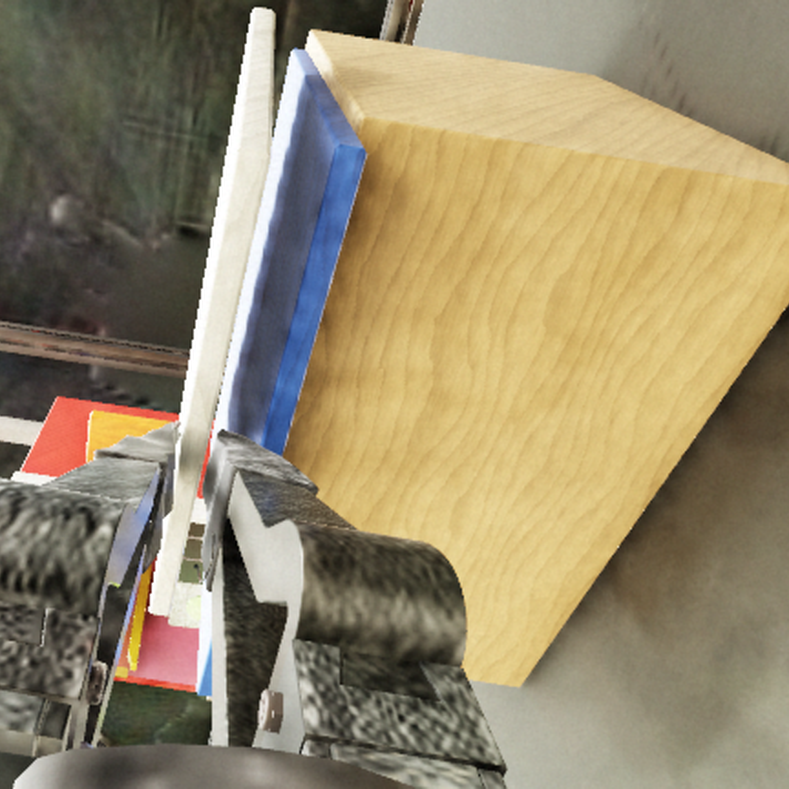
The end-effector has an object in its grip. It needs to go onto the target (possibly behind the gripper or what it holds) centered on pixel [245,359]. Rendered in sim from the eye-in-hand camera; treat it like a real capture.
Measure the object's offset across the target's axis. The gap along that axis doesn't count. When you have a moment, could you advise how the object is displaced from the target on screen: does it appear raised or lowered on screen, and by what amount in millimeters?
Raised, 9.0 mm
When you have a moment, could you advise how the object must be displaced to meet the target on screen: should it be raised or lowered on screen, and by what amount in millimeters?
Lowered, 9.0 mm
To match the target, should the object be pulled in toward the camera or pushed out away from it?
Pushed out
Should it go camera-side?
No.
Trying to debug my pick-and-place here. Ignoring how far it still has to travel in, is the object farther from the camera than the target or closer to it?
Closer
